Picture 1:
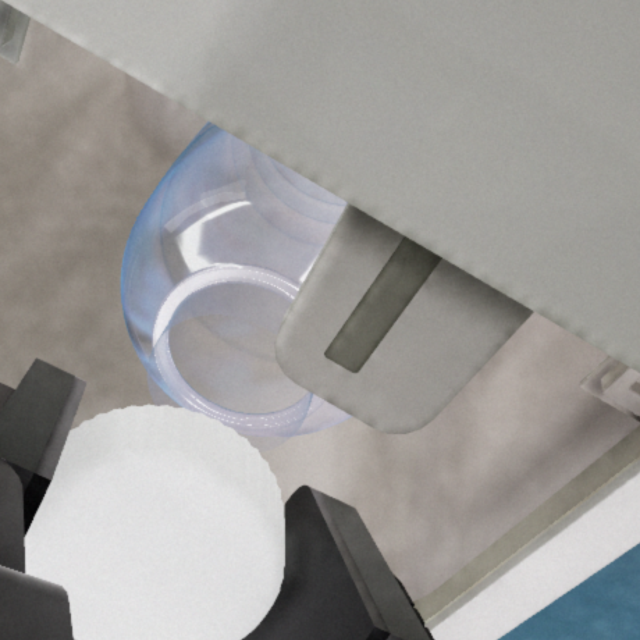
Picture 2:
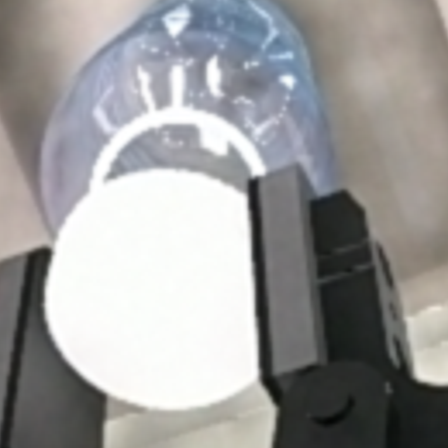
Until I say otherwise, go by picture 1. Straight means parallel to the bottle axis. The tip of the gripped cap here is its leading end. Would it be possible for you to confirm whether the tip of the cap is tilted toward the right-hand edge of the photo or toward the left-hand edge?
It is tilted toward the left-hand edge.
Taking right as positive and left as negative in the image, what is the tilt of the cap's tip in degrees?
-9°
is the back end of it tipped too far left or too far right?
right
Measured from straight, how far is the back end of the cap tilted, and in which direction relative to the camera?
14°, toward the camera
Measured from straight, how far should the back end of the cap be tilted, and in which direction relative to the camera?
14°, away from the camera
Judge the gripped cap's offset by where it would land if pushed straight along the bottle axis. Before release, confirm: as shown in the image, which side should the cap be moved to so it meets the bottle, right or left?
Right
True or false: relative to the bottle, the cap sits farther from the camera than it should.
False
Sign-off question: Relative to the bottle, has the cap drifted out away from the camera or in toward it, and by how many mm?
In toward the camera, 1.4 mm
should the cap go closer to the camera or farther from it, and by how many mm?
farther from the camera, 1.4 mm
